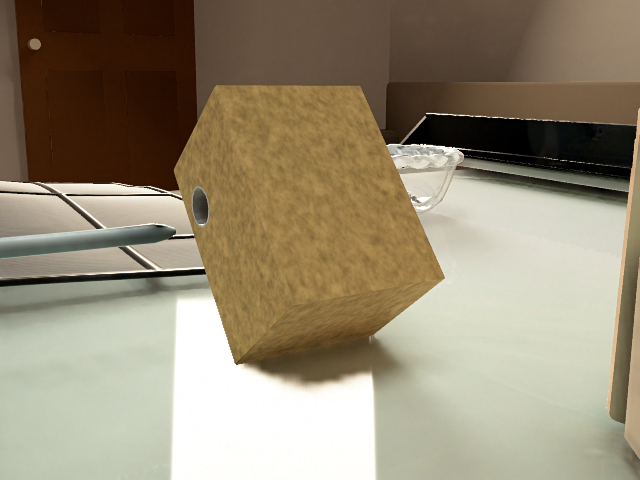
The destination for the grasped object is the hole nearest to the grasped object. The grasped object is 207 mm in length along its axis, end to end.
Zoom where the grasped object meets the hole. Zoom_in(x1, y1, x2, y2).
zoom_in(80, 130, 240, 290)
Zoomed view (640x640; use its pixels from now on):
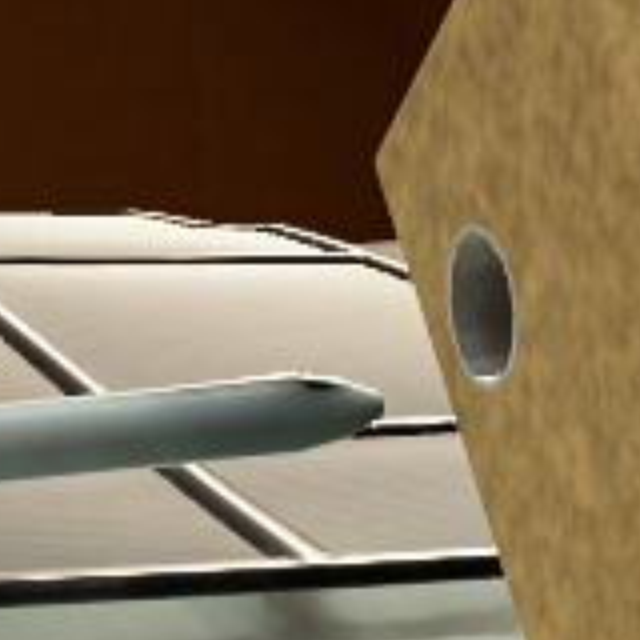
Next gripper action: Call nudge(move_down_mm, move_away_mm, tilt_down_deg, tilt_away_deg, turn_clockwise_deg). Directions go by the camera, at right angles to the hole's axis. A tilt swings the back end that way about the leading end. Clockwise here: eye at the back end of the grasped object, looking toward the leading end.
nudge(-6.0, 2.4, 1, -2, 0)
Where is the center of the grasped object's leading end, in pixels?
(381, 405)
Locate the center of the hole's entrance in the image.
(481, 306)
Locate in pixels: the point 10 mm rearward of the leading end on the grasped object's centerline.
(236, 418)
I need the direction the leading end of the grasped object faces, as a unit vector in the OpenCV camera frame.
[0.86, -0.10, 0.51]
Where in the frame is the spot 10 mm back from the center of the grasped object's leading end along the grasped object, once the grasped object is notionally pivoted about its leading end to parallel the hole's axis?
(238, 420)
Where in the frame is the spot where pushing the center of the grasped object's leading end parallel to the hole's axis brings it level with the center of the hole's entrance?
(504, 391)
